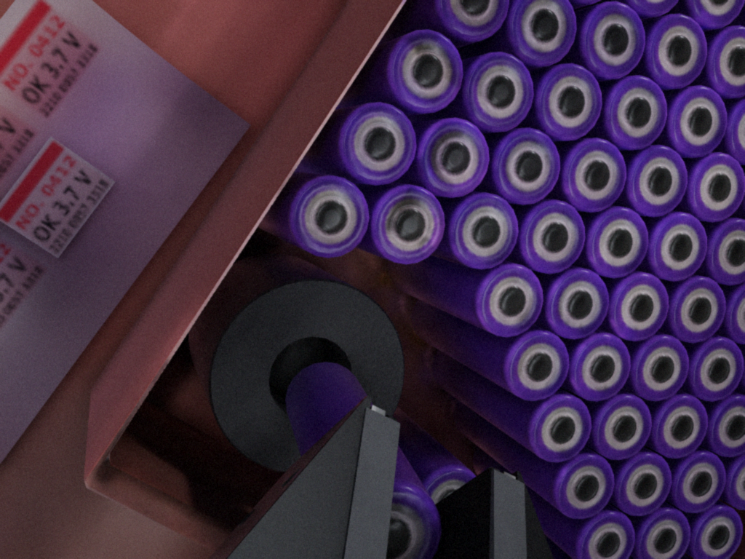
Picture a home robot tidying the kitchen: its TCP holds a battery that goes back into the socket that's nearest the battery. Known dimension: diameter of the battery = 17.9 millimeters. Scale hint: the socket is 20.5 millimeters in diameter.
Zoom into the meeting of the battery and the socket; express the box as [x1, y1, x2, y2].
[180, 300, 380, 500]
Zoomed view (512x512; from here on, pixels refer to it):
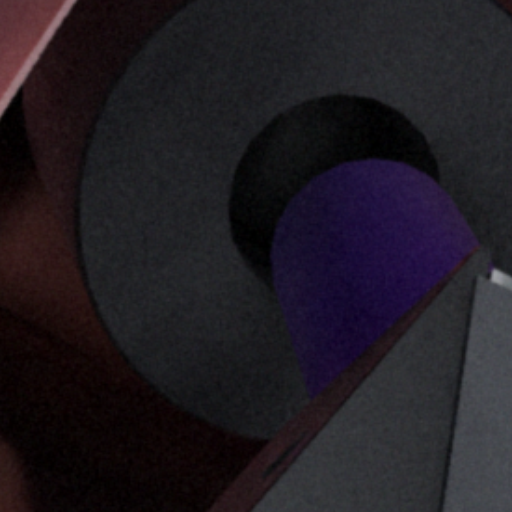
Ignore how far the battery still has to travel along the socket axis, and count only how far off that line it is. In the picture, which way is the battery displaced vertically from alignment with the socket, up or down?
Down
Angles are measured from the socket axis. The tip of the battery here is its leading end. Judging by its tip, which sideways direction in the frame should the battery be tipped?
Left
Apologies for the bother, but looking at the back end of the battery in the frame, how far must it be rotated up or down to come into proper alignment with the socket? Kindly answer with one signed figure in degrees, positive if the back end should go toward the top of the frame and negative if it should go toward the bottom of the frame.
+2°
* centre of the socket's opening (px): (336, 200)
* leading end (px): (366, 249)
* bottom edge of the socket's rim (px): (337, 305)
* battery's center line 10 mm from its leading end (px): (385, 288)
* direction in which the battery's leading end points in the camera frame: [-0.22, -0.20, 0.96]
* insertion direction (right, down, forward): [-0.32, -0.15, 0.94]
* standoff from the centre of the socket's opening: 6 mm
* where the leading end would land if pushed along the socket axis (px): (349, 229)
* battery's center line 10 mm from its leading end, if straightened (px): (396, 282)
